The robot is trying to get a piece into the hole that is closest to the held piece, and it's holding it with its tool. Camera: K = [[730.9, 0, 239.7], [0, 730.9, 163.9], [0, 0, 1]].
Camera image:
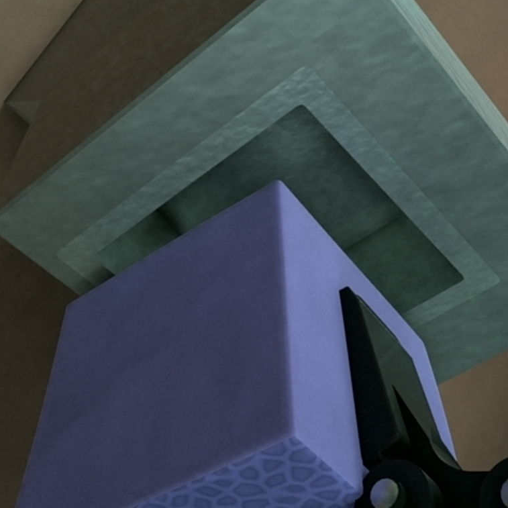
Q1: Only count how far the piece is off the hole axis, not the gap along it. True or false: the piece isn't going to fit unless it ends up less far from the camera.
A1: True
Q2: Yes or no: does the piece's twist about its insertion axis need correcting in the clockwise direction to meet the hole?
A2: No
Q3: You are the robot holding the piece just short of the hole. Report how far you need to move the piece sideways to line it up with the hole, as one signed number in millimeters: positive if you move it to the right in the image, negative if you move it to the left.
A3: +8.0 mm
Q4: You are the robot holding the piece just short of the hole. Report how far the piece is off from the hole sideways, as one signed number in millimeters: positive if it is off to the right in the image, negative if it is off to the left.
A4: -8.0 mm
